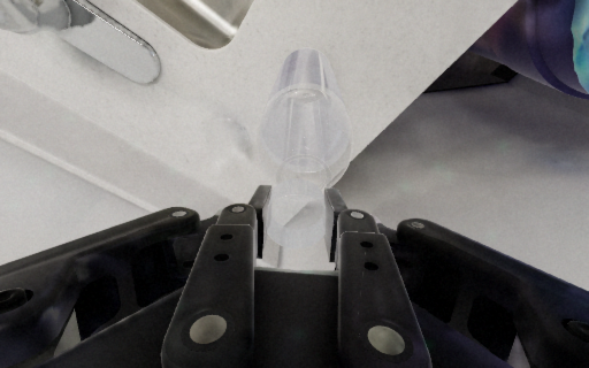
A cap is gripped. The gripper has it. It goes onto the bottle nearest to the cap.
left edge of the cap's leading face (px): [268, 203]
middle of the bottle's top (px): [303, 180]
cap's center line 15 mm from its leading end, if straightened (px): [295, 225]
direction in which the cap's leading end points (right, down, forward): [0.03, -0.39, 0.92]
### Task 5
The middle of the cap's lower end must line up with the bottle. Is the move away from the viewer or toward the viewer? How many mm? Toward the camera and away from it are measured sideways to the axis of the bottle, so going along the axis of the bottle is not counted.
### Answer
0 mm
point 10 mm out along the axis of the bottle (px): [303, 190]
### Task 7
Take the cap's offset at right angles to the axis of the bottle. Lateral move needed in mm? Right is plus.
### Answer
3 mm
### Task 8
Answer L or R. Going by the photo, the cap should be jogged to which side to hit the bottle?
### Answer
R
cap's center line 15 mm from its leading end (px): [296, 220]
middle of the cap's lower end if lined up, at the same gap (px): [302, 205]
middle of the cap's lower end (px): [296, 205]
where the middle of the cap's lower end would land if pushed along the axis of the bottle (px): [298, 179]
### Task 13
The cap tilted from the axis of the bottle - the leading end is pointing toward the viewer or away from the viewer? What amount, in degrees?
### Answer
away, 12°
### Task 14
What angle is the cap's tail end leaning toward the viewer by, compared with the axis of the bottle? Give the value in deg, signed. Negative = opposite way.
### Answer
+12
